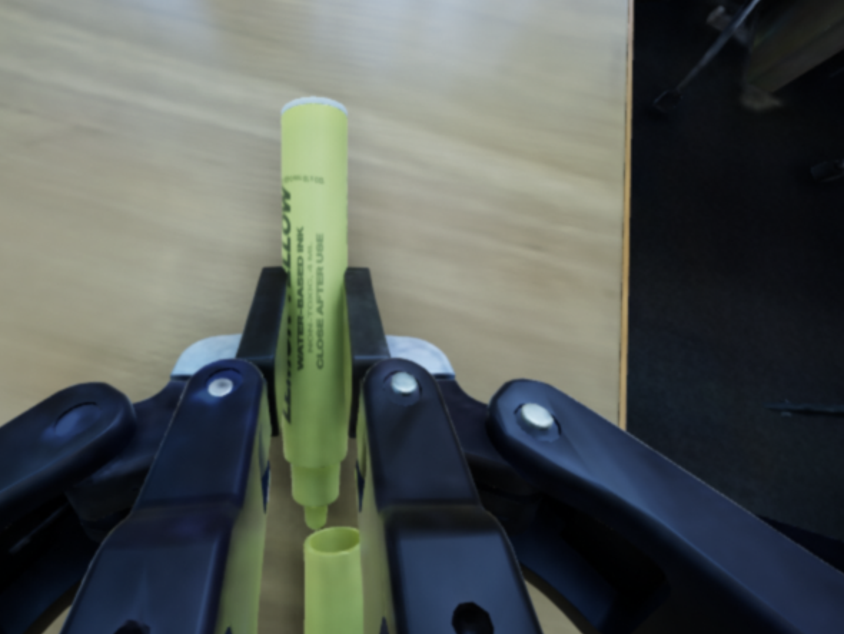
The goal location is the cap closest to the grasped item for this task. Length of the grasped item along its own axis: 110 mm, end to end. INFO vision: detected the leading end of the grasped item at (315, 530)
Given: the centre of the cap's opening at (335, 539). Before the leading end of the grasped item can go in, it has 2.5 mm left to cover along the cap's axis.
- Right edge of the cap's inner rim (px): (360, 536)
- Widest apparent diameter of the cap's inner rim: 52 px
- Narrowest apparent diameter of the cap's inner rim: 23 px
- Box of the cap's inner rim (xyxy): [309, 528, 360, 552]
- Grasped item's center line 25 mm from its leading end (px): (315, 429)
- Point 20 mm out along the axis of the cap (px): (328, 452)
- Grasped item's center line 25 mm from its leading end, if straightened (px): (309, 424)
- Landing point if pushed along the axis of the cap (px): (316, 541)
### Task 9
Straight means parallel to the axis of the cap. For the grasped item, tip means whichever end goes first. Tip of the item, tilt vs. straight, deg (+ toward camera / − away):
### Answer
-13°
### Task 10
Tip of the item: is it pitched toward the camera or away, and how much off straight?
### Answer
Away, 13°
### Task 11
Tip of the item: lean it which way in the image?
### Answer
Right
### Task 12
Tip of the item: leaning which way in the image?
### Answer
Left
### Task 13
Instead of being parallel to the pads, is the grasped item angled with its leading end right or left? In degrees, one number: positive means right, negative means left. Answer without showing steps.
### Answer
0
